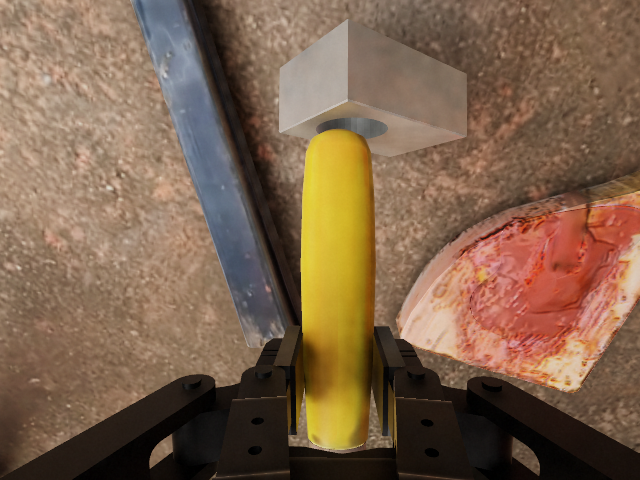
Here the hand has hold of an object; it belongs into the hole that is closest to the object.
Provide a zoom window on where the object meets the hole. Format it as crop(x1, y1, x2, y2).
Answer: crop(120, 0, 480, 360)
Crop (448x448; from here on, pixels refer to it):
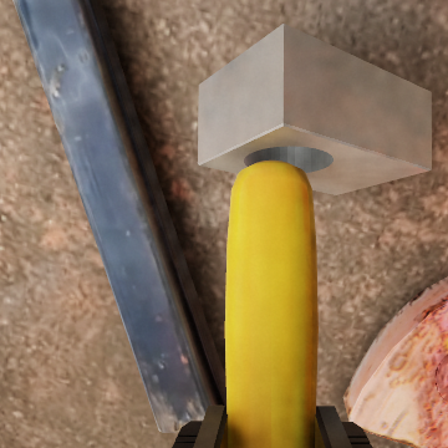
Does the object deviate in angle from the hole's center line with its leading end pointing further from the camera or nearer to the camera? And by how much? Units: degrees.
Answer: 4° further
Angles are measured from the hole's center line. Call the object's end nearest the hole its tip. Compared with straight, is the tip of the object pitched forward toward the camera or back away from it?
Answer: The tip is pitched back away from the camera.
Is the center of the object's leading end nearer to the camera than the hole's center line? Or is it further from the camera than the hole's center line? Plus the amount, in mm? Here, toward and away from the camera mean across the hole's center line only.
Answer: 5.2 mm nearer
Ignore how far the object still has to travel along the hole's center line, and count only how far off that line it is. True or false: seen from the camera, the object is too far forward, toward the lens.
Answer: True
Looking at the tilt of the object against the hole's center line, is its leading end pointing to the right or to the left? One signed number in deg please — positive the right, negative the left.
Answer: 0
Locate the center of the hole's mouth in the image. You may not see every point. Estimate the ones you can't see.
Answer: (288, 161)
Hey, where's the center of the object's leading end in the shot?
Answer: (271, 167)
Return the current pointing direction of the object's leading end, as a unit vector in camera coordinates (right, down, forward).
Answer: [0.01, -0.99, 0.11]
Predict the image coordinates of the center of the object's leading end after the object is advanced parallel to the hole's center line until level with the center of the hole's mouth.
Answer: (271, 156)
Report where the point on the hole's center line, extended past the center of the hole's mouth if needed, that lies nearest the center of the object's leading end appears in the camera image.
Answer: (288, 172)
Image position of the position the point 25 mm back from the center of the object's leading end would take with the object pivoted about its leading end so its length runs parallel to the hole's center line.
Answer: (271, 248)
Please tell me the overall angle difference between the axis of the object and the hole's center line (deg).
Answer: 4
